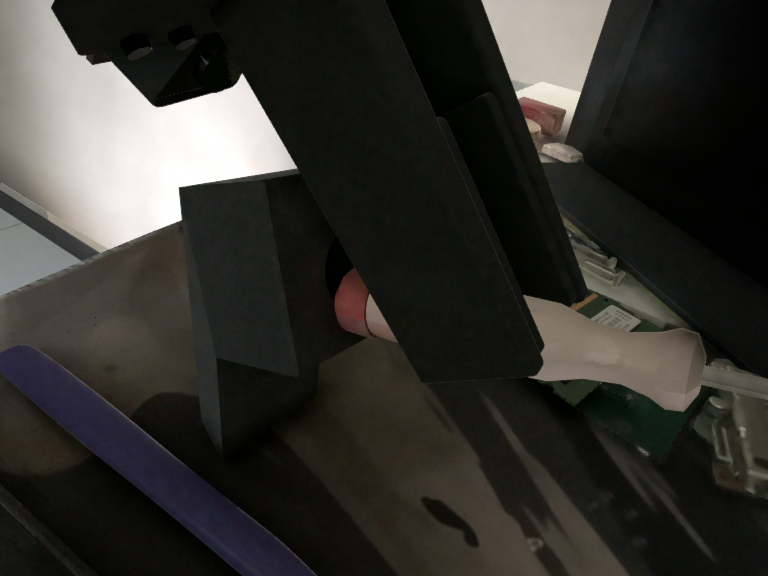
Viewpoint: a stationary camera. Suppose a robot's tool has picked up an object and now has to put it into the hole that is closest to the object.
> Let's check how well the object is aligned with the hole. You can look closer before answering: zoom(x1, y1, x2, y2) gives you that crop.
zoom(170, 60, 560, 450)
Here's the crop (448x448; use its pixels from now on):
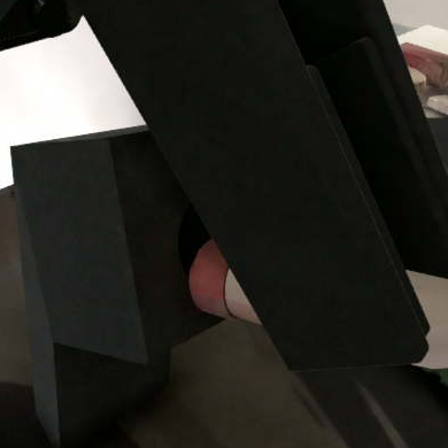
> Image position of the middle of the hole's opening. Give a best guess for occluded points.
x=213, y=240
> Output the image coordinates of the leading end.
x=208, y=273
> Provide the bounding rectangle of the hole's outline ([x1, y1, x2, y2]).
[178, 190, 244, 290]
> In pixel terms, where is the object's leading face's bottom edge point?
x=202, y=310
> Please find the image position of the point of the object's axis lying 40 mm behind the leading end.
x=406, y=316
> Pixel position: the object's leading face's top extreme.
x=214, y=235
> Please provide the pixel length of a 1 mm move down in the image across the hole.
5.1
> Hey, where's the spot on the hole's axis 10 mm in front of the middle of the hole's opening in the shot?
x=253, y=242
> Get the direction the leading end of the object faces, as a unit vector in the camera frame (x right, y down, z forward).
[-0.82, -0.16, 0.55]
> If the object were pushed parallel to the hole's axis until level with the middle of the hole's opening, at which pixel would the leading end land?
x=205, y=273
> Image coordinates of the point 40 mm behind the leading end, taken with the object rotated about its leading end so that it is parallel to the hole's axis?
x=402, y=293
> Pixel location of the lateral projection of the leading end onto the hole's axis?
x=216, y=240
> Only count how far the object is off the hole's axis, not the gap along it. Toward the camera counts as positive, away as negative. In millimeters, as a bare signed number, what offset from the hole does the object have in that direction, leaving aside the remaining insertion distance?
1.3
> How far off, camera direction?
1.3 mm too close to the camera.
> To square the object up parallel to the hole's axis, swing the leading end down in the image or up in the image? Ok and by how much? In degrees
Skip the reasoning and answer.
down, 5°
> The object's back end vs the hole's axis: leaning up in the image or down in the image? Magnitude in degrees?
down, 5°
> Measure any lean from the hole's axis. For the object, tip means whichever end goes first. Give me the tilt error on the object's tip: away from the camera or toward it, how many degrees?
Toward the camera, 5°
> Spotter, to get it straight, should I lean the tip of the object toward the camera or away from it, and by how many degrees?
Away from the camera, 5°
